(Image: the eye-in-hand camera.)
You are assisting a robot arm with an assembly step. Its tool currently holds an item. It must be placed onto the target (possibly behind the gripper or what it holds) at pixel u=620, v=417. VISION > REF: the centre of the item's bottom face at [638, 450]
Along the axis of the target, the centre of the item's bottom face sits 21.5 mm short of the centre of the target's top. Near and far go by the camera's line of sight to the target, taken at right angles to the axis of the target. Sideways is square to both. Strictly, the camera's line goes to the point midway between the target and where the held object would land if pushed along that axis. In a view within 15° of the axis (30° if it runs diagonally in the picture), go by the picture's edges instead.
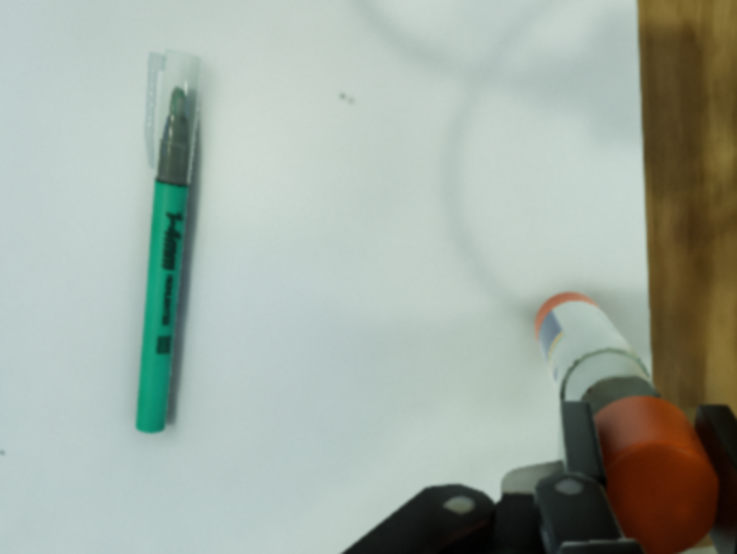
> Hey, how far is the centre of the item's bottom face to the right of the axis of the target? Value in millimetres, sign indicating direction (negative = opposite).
-0.1
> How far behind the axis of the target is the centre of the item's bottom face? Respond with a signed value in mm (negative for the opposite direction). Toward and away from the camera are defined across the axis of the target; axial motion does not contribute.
-0.4
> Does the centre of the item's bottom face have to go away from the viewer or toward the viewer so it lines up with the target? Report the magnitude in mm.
away, 0.4 mm
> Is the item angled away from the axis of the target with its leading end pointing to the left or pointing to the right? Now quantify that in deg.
right, 5°
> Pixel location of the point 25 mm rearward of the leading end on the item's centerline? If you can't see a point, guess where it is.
[655, 503]
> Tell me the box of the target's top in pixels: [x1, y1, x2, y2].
[575, 374, 665, 459]
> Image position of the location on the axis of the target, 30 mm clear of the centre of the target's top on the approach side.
[647, 466]
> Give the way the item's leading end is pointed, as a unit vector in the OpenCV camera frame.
[0.00, -0.33, 0.94]
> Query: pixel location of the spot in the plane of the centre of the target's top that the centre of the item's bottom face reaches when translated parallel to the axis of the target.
[619, 416]
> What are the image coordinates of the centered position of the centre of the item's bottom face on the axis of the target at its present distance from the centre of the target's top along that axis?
[639, 451]
